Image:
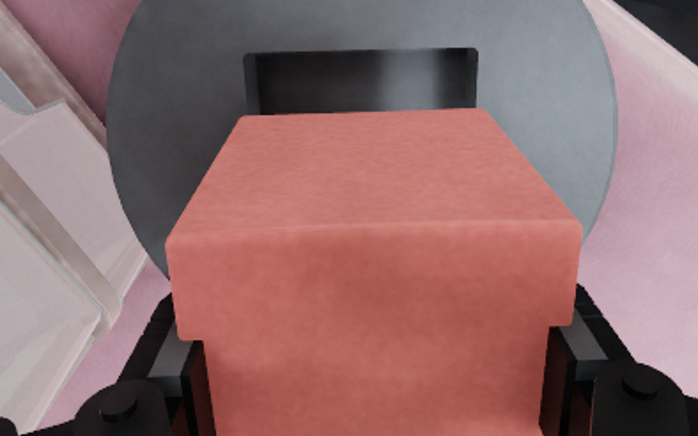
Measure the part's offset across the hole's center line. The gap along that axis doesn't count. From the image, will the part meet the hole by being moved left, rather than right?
Yes
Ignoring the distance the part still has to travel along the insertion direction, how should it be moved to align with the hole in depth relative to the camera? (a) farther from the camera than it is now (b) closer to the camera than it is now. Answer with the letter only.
b
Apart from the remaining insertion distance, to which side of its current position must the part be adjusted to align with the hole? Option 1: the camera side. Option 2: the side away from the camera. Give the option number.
1
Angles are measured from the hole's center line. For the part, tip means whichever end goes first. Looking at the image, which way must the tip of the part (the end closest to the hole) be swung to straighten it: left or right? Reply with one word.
right
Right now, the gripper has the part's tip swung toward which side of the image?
Left
